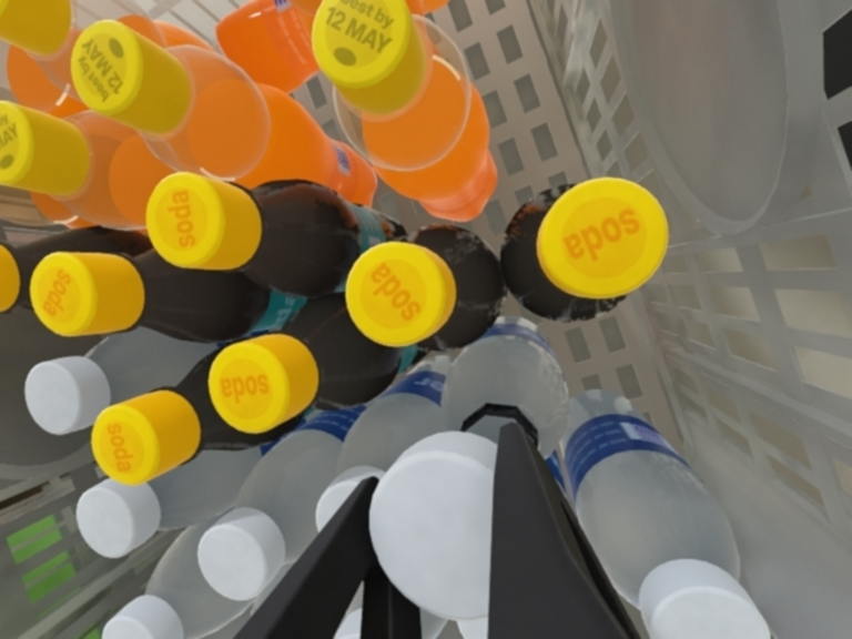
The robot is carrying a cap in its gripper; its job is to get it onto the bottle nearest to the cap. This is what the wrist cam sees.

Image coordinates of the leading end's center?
(461, 505)
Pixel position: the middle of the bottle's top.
(497, 449)
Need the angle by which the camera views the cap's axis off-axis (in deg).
30.1°
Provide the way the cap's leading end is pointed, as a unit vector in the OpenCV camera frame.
[0.32, -0.04, 0.95]
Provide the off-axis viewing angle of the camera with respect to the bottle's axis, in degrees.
23.8°
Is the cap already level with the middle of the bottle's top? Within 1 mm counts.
No
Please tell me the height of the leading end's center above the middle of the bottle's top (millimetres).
43.9 mm
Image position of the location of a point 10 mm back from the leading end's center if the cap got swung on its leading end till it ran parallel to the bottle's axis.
(453, 537)
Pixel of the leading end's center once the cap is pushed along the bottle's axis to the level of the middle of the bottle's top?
(481, 425)
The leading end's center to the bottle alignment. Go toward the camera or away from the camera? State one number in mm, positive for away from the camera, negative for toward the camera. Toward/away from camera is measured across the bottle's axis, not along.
6.3
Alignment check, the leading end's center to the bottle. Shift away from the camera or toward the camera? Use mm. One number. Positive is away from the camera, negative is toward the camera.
6.3
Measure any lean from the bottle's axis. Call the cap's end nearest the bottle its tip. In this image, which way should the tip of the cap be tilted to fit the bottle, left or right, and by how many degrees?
Left, 6.4 degrees
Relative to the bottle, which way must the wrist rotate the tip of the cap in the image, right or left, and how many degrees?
Left, 6.4 degrees
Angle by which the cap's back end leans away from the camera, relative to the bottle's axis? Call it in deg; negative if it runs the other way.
-2.6
